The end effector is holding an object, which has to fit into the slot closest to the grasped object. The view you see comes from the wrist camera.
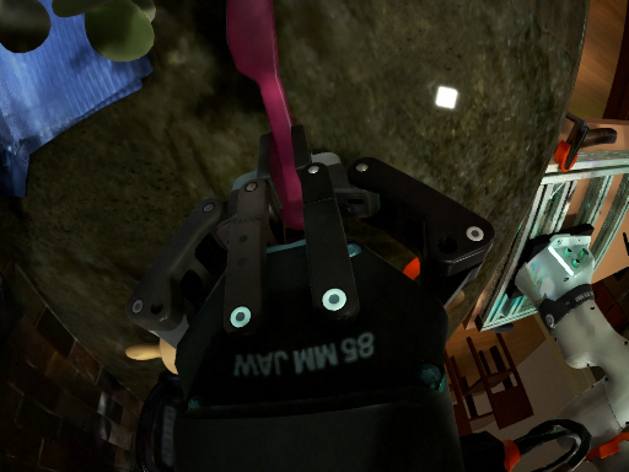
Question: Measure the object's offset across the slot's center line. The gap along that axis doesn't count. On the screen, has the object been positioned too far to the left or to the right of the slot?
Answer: It has been positioned too far to the right.
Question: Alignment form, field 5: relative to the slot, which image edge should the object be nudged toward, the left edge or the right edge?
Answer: Left edge
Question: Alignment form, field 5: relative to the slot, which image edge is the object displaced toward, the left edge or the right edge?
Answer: Right edge
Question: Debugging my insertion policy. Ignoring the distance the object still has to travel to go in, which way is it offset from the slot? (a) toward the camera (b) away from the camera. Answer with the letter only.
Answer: a
